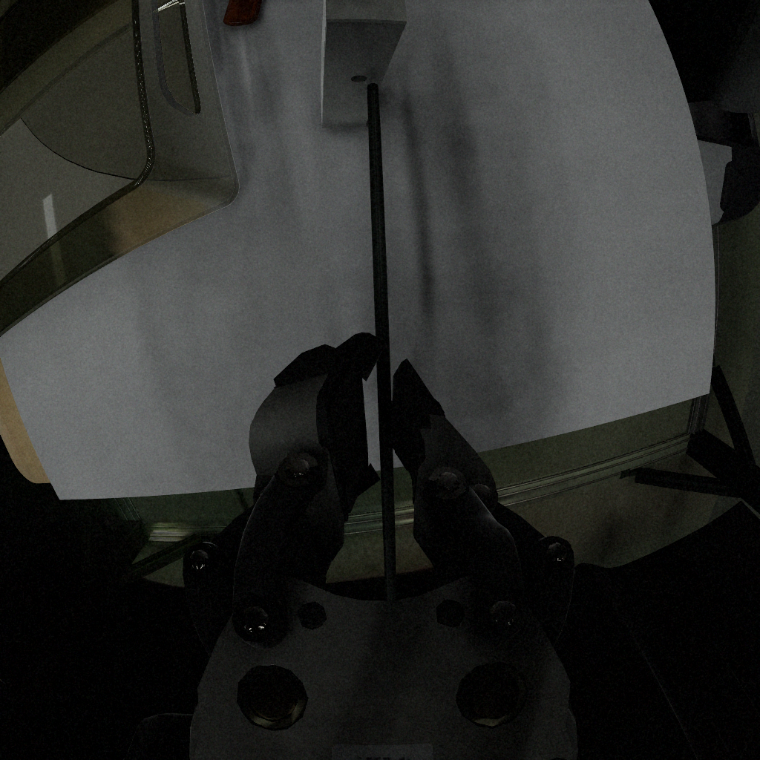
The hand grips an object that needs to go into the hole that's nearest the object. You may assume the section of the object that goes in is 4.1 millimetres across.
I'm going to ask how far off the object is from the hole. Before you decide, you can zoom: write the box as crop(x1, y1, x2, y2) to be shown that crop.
crop(320, 60, 420, 160)
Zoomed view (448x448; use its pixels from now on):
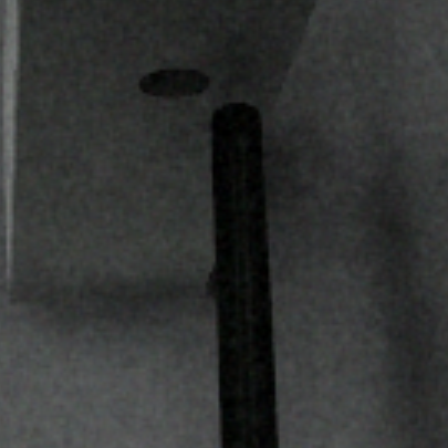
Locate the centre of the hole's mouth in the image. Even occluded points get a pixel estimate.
(174, 83)
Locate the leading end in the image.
(236, 107)
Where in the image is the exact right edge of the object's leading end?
(262, 106)
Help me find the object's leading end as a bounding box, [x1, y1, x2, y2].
[209, 96, 262, 117]
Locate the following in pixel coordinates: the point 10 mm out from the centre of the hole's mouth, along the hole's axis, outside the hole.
(179, 195)
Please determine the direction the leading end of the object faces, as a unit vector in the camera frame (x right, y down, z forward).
[-0.04, -0.95, -0.32]
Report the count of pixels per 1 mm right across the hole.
13.6
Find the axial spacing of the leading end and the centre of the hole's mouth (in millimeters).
1.5
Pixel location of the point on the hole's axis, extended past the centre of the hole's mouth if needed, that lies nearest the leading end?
(175, 99)
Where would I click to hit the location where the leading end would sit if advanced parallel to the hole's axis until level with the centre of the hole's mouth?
(235, 91)
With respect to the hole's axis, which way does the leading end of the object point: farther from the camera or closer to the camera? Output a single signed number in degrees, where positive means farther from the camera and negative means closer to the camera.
+1
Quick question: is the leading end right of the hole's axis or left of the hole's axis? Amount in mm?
4.5 mm right
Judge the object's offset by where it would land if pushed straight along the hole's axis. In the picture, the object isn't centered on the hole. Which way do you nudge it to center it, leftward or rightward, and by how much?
Leftward, 4.5 mm
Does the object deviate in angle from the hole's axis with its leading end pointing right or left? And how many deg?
1° right
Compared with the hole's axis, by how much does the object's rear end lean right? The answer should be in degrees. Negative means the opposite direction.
-1
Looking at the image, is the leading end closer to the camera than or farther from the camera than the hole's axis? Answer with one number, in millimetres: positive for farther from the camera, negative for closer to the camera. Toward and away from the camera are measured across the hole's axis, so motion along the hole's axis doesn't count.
+2.1
